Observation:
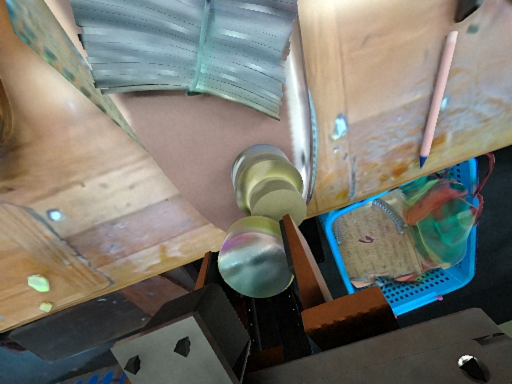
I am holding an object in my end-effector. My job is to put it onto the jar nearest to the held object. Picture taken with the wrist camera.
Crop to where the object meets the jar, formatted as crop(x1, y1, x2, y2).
crop(160, 130, 350, 320)
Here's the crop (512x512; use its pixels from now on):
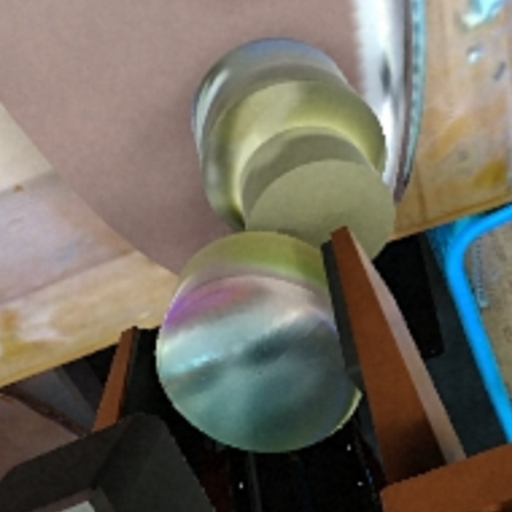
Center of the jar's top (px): (322,225)
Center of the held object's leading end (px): (265,316)
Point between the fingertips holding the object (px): (256,318)
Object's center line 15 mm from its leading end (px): (260,353)
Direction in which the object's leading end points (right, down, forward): [0.08, -0.33, 0.94]
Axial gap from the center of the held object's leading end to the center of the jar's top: 8 mm
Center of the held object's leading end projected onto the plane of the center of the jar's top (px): (260,295)

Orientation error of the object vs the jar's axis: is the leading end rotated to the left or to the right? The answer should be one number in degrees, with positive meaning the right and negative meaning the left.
+10

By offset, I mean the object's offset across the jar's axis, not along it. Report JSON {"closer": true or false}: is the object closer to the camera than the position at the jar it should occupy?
{"closer": false}

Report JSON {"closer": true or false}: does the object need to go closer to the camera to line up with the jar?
{"closer": true}

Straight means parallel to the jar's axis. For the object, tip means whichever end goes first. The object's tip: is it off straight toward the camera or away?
Away, by 12°.
